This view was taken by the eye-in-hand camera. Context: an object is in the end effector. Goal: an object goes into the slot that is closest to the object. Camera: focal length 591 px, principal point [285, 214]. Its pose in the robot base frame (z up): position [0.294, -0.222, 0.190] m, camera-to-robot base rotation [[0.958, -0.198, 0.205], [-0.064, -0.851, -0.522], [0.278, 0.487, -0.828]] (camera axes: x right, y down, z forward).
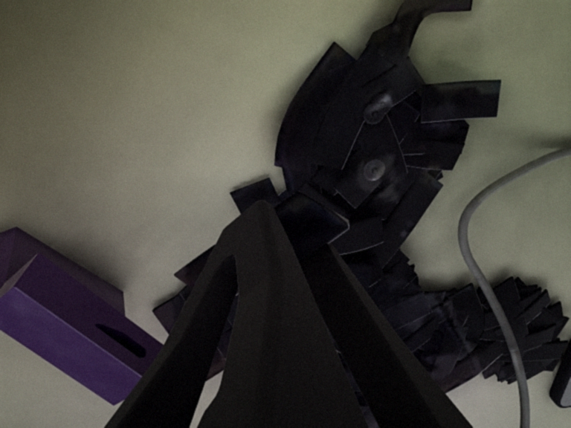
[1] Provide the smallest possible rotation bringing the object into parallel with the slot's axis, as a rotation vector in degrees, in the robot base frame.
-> [-2, 3, -1]
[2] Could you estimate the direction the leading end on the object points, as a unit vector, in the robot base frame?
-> [-0.64, -0.62, -0.45]
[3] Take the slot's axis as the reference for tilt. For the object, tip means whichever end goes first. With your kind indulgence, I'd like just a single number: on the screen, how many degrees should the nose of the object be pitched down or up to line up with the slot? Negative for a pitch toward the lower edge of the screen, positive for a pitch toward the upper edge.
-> -2°
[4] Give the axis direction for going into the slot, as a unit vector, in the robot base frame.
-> [-0.67, -0.63, -0.39]
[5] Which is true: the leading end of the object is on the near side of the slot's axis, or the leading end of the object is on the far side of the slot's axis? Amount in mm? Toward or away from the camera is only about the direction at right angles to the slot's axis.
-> far side, 3 mm
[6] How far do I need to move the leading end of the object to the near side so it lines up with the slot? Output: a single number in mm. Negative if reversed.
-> +3
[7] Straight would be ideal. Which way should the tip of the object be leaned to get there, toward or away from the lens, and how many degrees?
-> Toward the lens, 3°
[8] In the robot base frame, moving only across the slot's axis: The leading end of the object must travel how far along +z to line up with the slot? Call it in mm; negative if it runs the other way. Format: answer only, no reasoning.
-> +2
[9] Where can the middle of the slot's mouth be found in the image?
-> [121, 338]
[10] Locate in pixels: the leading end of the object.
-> [196, 290]
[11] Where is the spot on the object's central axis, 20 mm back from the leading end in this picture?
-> [246, 260]
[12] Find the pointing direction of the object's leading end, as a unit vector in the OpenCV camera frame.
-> [-0.70, 0.44, 0.56]
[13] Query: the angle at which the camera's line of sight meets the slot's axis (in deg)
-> 40°
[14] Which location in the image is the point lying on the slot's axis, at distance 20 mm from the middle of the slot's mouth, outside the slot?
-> [163, 310]
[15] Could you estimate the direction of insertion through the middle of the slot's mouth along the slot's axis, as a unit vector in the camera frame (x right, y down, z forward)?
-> [-0.71, 0.48, 0.51]
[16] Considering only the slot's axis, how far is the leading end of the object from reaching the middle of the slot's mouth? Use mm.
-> 31 mm
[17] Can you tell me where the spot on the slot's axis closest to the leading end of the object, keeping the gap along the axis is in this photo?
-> [189, 293]
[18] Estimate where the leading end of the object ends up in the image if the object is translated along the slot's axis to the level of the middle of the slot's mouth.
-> [128, 334]
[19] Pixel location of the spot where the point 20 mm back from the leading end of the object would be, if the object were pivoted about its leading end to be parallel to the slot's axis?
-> [247, 257]
